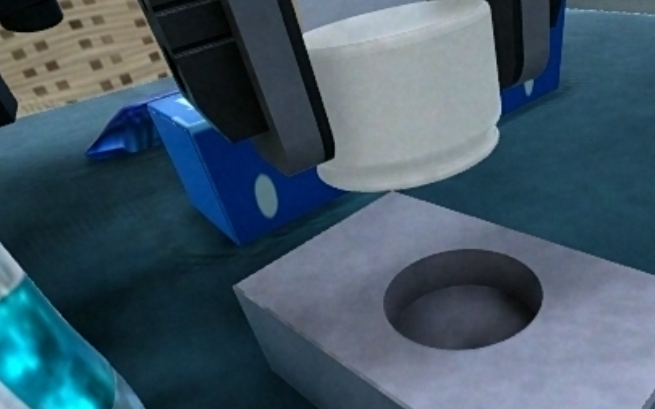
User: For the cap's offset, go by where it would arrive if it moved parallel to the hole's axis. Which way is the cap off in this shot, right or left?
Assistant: It's off to the left.
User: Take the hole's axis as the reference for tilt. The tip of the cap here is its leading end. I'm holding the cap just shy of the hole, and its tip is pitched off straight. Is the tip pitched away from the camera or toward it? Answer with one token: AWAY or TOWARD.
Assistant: TOWARD
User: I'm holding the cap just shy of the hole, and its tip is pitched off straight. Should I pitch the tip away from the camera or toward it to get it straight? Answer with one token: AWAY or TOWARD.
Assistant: AWAY
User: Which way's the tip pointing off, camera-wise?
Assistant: Toward the camera.
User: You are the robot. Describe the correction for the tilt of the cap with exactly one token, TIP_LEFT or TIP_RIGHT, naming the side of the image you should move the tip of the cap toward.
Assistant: TIP_LEFT
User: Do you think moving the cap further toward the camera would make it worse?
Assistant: Yes
